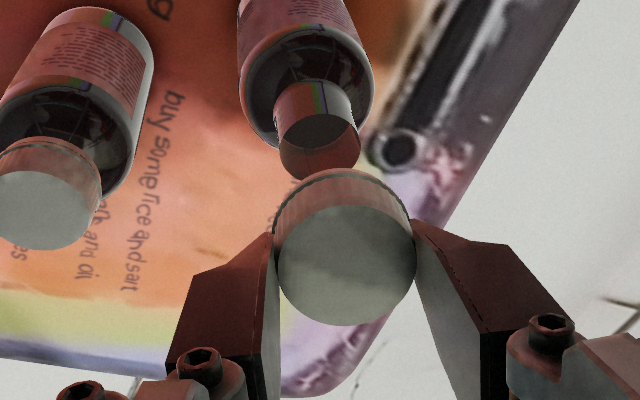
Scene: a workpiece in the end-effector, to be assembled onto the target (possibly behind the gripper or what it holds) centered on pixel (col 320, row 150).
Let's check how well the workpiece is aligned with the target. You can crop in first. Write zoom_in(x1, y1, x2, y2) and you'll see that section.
zoom_in(150, 90, 430, 370)
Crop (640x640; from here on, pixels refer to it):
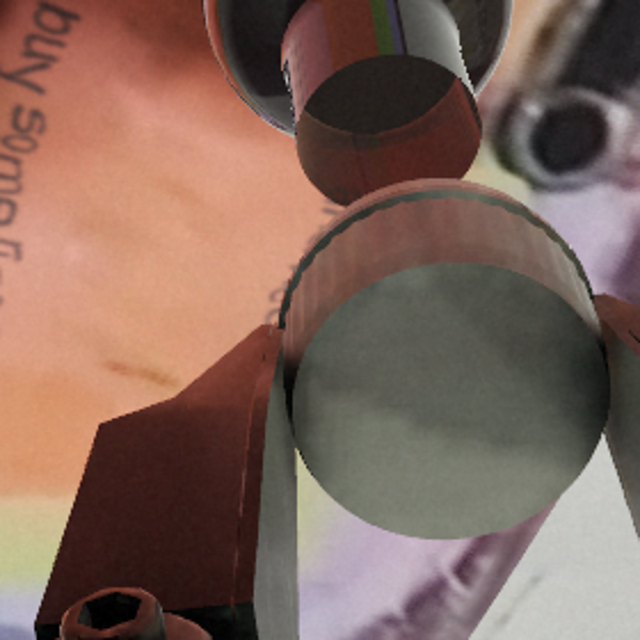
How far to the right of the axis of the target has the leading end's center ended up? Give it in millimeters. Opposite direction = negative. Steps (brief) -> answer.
Leading end at (432, 312), target at (389, 137)
Gap along the axis ≈ 31.9 mm
Pushed straight on, it lands at (393, 140)
Its miss has a component of 3.7 px to the right
Scale that way ≈ 8.6 px/mm
Offset = 3.7 / 8.6 = 0.4 mm
Final answer: 0.4
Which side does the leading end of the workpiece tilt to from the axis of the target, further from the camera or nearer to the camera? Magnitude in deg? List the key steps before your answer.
If it were straight, the workpiece would be seen about 40° from end-on
It's seen about 26° from end-on
Its back end leans 40 - 26 = 14° nearer to the camera, so its leading end points further from the camera
Final answer: further, 14°
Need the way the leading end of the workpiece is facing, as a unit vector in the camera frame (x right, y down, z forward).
[-0.06, -0.40, 0.92]
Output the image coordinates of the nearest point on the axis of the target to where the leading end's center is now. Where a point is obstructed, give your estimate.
(427, 309)
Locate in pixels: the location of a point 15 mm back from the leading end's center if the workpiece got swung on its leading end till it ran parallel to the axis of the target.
(456, 417)
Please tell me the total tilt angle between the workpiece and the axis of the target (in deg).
14°
